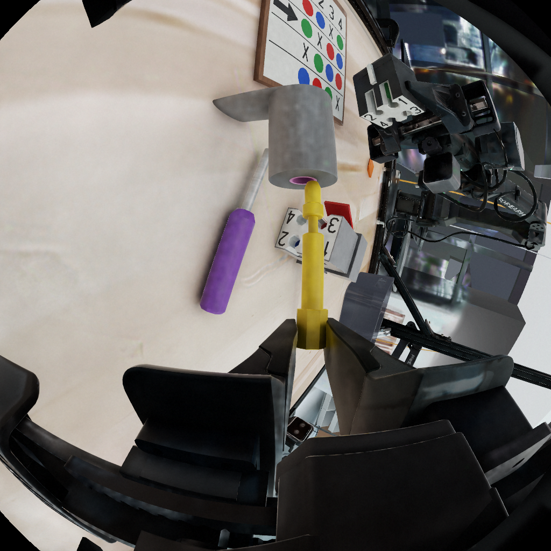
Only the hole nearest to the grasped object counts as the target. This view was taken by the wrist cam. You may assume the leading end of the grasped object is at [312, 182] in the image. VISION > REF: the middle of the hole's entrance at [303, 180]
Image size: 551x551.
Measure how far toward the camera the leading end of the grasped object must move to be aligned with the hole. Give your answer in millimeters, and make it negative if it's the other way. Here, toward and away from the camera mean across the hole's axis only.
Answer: -3.4
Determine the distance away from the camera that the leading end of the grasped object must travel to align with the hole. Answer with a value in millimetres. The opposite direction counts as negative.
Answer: +3.4
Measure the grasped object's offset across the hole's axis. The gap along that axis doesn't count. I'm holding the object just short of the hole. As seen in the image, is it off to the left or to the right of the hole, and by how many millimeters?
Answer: To the right, 4.4 mm
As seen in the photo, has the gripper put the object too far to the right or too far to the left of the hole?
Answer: It has put it too far to the right.
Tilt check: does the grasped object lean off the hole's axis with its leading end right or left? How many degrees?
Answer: Right, 1 degree
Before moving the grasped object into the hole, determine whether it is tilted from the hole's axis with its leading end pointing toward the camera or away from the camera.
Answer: Away
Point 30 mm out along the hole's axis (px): [304, 241]
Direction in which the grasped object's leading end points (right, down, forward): [0.03, -1.00, 0.08]
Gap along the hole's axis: 2.1 mm
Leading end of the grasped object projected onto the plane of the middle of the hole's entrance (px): [312, 178]
